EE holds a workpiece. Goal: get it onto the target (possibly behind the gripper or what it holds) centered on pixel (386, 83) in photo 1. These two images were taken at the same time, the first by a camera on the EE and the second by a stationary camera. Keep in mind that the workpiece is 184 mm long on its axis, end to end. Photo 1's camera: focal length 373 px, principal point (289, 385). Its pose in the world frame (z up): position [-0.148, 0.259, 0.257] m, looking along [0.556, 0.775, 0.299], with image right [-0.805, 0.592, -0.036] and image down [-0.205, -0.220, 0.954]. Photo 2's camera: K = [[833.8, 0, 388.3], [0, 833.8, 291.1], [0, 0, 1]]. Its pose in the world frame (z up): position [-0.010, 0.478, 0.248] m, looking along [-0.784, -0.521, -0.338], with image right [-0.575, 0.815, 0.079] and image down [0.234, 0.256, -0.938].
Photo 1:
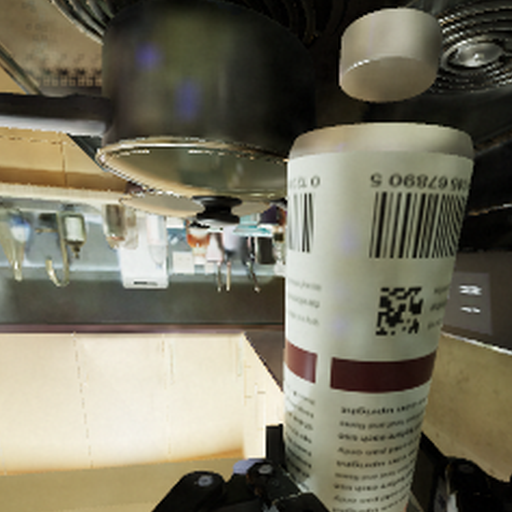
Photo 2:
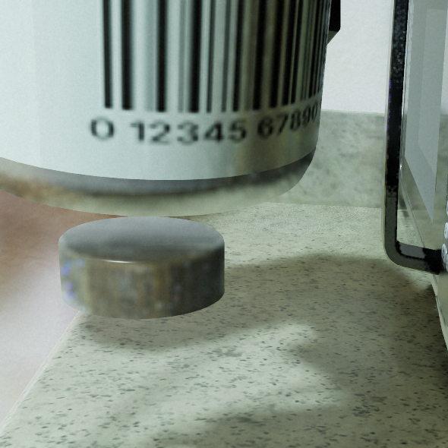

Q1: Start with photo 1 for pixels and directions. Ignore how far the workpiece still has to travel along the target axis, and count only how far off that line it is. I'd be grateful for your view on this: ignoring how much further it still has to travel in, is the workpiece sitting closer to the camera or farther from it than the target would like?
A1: farther
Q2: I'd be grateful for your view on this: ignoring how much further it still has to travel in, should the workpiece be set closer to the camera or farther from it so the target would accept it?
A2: closer
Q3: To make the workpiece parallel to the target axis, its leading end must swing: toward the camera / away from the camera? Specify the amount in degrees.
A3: away, 7 deg
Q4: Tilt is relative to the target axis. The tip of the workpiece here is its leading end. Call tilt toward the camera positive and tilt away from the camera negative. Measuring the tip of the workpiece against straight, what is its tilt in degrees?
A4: +7°
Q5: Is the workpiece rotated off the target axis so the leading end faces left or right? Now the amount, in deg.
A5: right, 1 deg
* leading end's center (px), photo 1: (379, 141)
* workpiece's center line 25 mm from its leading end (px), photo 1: (369, 233)
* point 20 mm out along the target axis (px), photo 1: (378, 165)
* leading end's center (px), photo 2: (143, 157)
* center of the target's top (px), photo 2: (143, 235)
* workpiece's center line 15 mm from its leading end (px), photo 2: (143, 59)
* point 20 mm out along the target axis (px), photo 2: (140, 111)
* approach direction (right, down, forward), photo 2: [-0.08, 0.94, 0.34]
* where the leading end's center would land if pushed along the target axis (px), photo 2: (145, 239)
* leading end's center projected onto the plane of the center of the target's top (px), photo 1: (384, 87)
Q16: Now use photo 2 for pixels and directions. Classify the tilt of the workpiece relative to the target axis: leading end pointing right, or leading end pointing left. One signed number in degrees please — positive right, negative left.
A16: -1
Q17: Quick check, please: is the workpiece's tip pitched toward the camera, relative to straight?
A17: No
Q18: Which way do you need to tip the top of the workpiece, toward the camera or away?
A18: away
